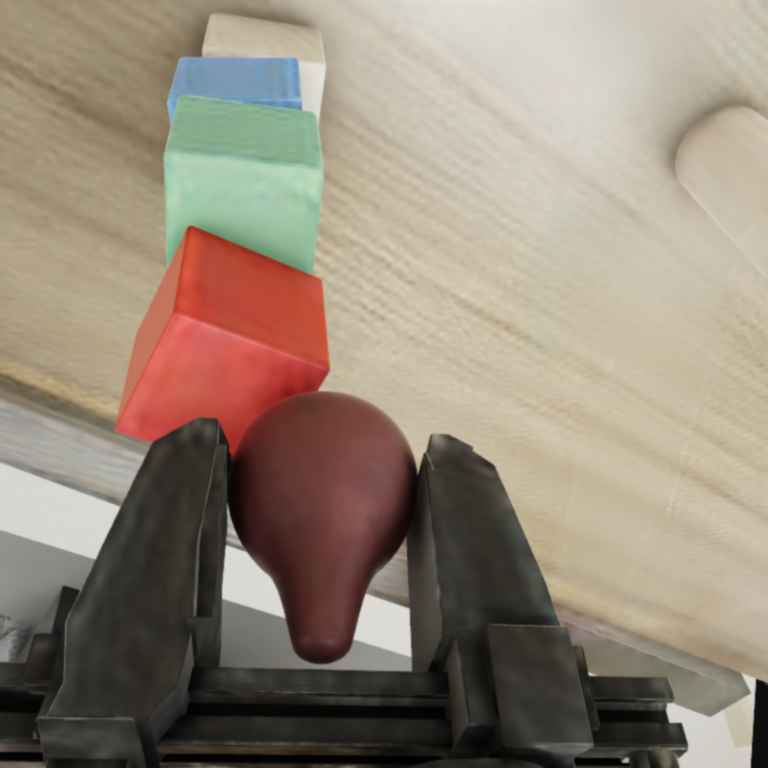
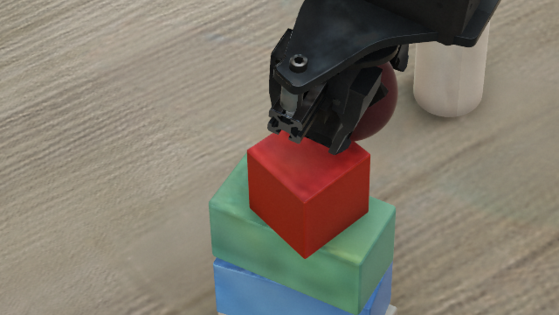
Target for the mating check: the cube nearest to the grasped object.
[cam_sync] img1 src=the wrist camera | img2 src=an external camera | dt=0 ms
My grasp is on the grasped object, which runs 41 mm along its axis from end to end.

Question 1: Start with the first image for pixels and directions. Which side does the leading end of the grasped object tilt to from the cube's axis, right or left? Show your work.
Leading end at (323, 448)
30 mm back along its center line: (322, 590)
If it were straight, that would be at (333, 588)
The difference has a component of 10.9 px left
At about 6.64 px/mm, that's 10.9 / 6.64 = 1.6 mm
Its back end leans asin(1.6 / 30) = 3° that way, so its leading end points right
Answer: right
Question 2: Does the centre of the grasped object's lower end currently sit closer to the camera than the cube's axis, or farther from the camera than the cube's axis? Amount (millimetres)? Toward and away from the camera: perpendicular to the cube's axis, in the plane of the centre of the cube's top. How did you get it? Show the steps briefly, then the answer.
The first image: leading end at (323, 448), cube at (222, 400)
The second image: leading end at (347, 108), cube at (307, 153)
Let g be the gap along the axis, d the offset away from the first image's camera, and s the offset to the right in the first image
s ≈ 17.9 mm
In the first image it looks 7.4 mm out along the axis: 0.65 g + 0.75 d - 0.07 s = 7.4
In the second image it looks 14.4 mm out along the axis: 0.66 g - 0.31 d + 0.69 s = 14.4
Solving: g = 6.1 mm, d = 6.3 mm
Answer: farther, 6.3 mm
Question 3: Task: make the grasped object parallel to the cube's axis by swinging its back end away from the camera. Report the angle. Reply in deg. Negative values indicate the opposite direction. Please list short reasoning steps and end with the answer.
If it were straight, the grasped object would be seen about 44° from end-on
It's seen about 45° from end-on
Its back end leans 45 - 44 = 1° farther from the camera, so its leading end points closer to the camera
Answer: -1
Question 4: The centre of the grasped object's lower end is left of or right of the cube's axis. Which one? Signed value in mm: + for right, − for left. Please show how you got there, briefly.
Leading end at (323, 448), cube at (222, 400)
Gap along the axis ≈ 6.1 mm
Pushed straight on, it lands at (321, 425)
Its miss has a component of 99.7 px right
Scale that way ≈ 5.56 px/mm
Offset = 99.7 / 5.56 = 17.9 mm
Answer: 17.9
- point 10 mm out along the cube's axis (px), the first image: (219, 439)
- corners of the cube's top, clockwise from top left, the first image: (166, 308), (334, 366), (267, 476), (112, 433)
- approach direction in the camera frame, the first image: [-0.11, -0.64, 0.76]
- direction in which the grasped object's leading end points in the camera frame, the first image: [-0.05, -0.65, 0.76]
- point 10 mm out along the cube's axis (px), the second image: (307, 132)
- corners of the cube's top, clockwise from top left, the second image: (242, 151), (310, 105), (372, 154), (304, 203)
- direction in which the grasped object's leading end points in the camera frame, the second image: [0.02, 0.61, 0.79]
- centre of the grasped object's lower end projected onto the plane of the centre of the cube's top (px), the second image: (347, 121)
